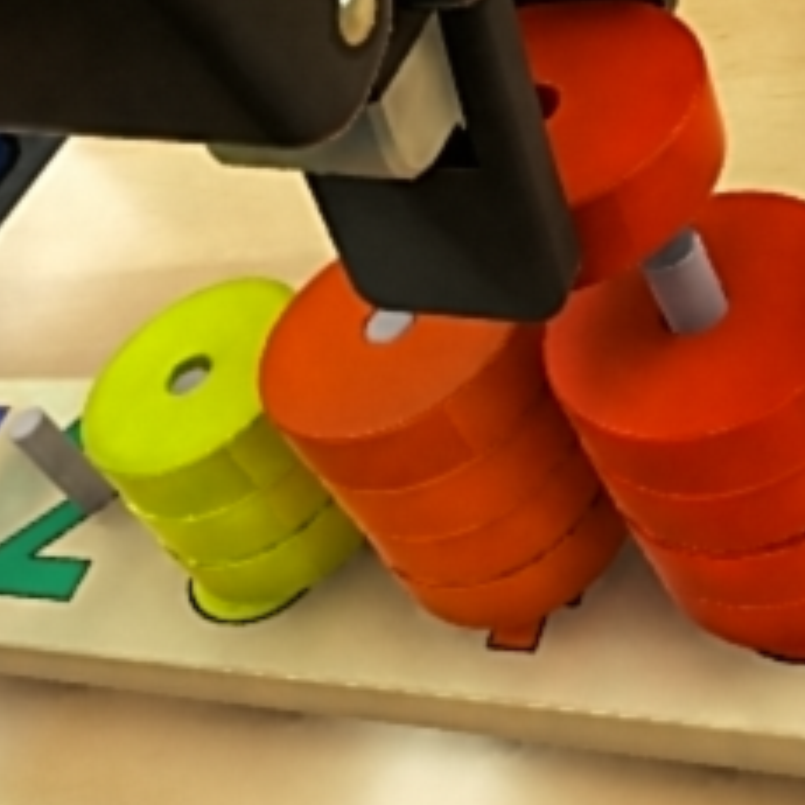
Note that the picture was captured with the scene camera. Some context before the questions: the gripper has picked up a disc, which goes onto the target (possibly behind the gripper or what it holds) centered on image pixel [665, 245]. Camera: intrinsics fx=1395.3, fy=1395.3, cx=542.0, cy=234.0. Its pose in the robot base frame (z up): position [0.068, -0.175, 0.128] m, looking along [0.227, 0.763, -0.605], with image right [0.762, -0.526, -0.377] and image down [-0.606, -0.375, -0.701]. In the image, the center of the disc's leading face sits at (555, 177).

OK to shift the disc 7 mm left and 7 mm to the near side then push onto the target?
No. That move goes the wrong way. Swing the disc's tail end 4° left, pivoting on its lower end. Shift the disc 7 mm right and 7 mm to the near side. Then push it straight on.
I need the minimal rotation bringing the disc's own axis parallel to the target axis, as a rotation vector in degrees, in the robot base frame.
[-3, -3, 0]
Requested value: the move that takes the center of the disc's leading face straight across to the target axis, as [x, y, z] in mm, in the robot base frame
[4.4, -9.0, 0.0]
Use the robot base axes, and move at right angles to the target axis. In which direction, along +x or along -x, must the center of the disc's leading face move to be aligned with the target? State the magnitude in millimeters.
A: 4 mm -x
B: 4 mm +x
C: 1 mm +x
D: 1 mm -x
B
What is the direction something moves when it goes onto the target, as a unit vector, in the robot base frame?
[0.00, 0.00, -1.00]
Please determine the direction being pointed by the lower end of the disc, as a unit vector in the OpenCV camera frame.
[0.30, 0.71, 0.63]
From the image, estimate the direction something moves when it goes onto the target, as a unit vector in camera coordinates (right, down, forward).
[0.38, 0.70, 0.60]
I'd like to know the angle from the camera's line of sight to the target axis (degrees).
50
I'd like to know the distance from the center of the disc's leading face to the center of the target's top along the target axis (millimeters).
9
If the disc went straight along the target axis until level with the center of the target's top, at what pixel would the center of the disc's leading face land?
(586, 238)
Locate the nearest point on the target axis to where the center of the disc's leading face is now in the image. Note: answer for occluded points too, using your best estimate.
(636, 181)
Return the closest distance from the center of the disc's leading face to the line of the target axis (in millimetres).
10
